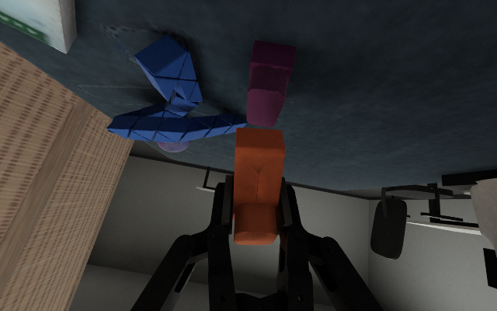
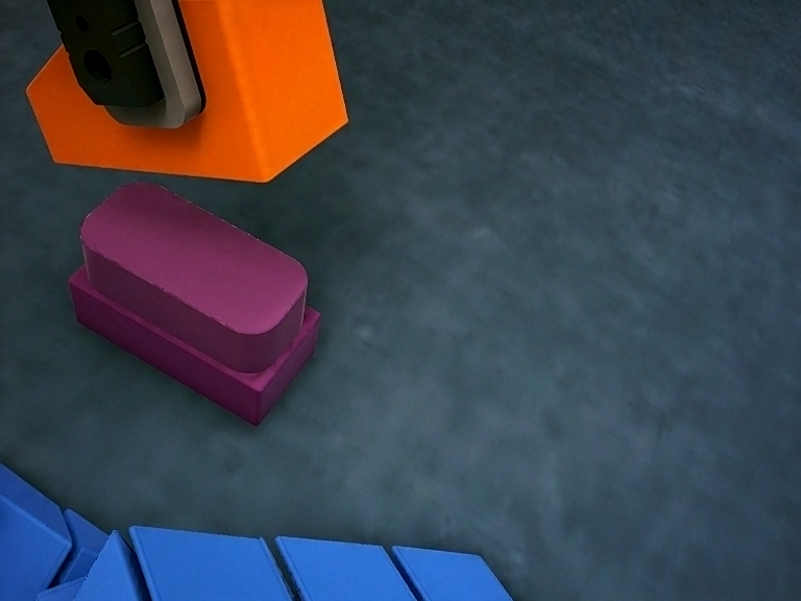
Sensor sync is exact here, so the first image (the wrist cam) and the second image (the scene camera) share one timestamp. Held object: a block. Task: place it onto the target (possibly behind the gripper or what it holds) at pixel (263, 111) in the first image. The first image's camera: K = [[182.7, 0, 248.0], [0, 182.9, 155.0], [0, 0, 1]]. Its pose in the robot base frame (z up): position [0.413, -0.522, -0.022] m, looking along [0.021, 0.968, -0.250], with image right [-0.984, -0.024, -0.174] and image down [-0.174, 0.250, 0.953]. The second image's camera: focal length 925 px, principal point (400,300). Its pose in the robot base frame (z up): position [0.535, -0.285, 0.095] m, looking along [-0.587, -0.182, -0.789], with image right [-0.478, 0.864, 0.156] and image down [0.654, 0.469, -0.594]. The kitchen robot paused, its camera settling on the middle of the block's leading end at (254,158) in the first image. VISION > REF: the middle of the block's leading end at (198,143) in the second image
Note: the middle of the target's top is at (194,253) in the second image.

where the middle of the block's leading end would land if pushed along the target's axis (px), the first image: (262,112)
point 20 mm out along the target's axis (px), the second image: (192,201)
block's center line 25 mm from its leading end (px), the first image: (255,185)
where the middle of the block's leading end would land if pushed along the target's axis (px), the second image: (200,257)
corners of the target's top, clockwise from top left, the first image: (246,86), (288,93), (274,128), (245,123)
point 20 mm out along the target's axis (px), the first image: (259,133)

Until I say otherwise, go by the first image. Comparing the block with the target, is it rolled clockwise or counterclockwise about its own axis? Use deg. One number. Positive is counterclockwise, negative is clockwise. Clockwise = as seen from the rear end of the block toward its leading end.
0
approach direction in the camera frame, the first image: [0.17, -0.95, 0.25]

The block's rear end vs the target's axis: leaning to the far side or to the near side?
near side

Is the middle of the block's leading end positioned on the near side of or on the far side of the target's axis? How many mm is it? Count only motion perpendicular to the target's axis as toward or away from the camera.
2 mm to the far side

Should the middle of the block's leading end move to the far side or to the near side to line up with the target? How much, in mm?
2 mm to the near side
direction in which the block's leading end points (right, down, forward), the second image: [0.17, 0.83, 0.53]

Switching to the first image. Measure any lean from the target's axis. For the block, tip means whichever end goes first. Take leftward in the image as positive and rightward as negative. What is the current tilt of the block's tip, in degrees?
9°

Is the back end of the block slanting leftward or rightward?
It slants rightward.

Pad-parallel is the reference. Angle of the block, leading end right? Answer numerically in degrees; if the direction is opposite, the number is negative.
0
